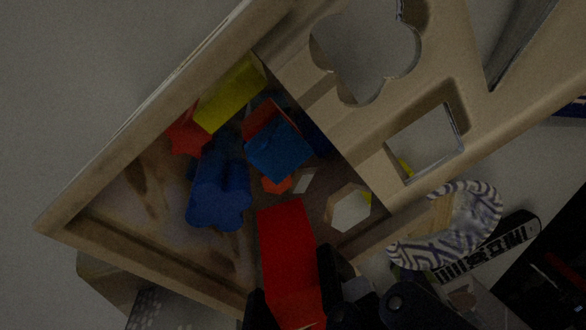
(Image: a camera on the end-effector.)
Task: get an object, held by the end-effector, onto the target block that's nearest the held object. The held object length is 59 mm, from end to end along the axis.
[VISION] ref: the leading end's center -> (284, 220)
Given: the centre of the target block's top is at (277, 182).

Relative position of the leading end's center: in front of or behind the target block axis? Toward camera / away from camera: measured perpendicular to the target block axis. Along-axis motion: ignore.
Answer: In front
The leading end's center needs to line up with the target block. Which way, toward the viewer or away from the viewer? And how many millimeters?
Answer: Away, 8 mm
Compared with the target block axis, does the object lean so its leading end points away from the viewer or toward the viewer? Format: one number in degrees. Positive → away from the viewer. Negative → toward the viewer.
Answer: 1
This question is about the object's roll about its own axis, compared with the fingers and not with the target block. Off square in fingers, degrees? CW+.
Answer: +25°
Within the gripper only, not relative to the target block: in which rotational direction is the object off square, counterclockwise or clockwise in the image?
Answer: Clockwise
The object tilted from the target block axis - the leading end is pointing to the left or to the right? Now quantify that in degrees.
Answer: Left, 1°
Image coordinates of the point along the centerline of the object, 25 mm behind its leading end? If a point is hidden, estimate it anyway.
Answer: (290, 250)
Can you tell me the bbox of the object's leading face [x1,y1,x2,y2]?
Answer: [255, 196, 310, 241]
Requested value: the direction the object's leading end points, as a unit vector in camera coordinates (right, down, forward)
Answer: [-0.18, -0.52, 0.84]
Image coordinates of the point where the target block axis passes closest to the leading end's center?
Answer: (286, 228)
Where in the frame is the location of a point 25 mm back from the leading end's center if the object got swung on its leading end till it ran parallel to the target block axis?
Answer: (290, 251)
